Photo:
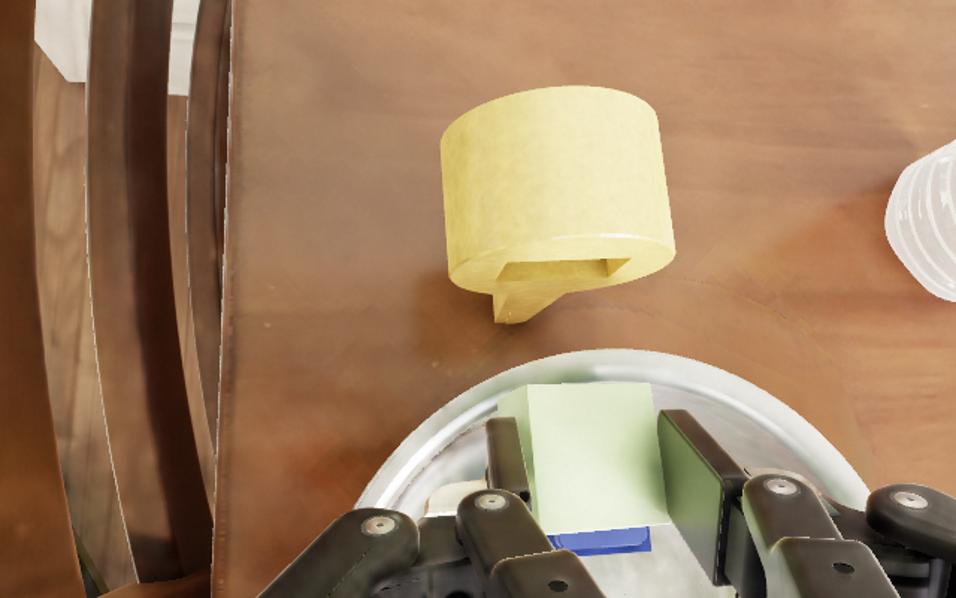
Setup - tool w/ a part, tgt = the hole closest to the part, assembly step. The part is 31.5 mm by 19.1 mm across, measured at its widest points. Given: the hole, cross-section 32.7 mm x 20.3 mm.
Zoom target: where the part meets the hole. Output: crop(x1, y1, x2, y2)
crop(320, 98, 820, 598)
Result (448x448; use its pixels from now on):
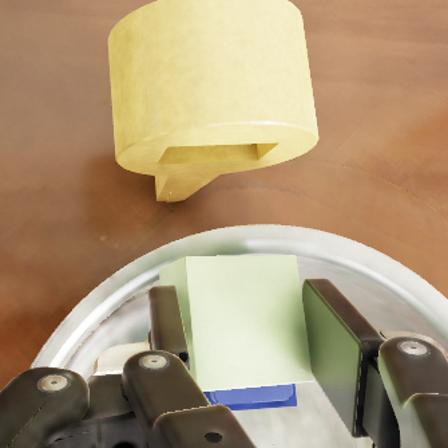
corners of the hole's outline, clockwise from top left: (167, 146), (280, 142), (258, 160), (156, 164)
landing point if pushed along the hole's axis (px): (213, 143)
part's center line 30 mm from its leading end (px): (238, 380)
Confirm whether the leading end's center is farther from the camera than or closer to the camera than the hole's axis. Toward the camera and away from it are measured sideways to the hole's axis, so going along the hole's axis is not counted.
closer
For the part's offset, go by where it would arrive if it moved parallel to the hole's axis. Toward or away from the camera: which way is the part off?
Toward the camera
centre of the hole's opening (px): (215, 154)
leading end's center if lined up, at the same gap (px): (227, 265)
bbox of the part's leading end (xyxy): [158, 254, 296, 269]
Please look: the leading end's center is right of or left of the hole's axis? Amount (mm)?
left, 0.2 mm
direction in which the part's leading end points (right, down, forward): [-0.07, -0.96, 0.29]
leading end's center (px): (226, 262)
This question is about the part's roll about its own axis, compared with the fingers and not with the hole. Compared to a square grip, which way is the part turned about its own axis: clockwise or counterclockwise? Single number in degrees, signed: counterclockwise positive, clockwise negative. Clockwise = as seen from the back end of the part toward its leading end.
-16
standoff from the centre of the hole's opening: 32.8 mm
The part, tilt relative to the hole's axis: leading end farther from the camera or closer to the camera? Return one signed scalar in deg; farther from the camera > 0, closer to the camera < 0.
4
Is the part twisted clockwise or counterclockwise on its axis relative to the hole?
clockwise
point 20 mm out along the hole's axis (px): (222, 220)
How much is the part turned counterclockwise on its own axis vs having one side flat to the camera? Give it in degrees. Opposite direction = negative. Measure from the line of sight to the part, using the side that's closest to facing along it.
-27
